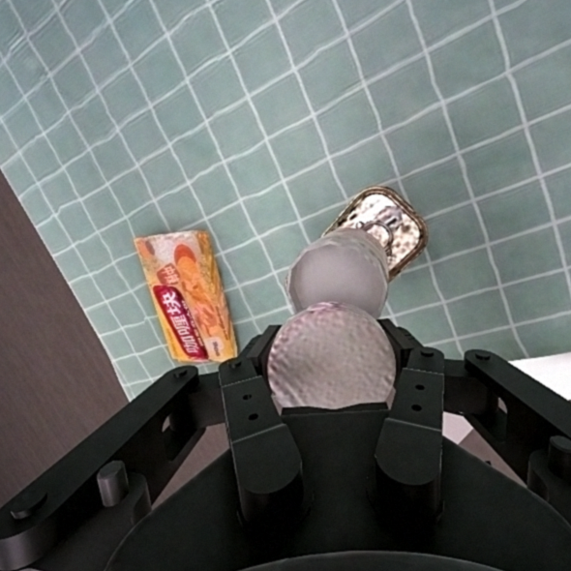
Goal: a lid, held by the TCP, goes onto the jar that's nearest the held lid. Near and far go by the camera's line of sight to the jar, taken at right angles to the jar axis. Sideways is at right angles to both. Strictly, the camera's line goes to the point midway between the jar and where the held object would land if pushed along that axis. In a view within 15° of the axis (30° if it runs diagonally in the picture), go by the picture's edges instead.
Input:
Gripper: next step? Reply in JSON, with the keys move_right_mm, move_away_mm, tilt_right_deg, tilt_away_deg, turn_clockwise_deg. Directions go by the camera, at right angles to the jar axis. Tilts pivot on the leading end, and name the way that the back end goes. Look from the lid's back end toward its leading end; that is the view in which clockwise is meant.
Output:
{"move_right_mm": -11.7, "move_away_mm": -25.1, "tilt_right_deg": -11, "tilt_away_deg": 11, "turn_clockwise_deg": 0}
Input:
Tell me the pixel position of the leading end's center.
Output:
[331, 358]
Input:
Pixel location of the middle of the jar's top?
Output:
[334, 291]
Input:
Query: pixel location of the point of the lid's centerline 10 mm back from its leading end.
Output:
[331, 370]
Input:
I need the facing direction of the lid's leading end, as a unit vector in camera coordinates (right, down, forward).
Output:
[-0.01, -0.18, 0.98]
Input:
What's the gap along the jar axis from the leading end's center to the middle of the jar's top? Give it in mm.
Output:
13.1 mm
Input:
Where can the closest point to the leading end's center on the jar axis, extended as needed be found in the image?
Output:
[327, 302]
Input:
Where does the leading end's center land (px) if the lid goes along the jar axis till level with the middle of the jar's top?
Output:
[336, 343]
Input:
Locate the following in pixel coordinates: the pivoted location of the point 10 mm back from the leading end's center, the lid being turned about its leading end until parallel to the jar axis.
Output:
[325, 372]
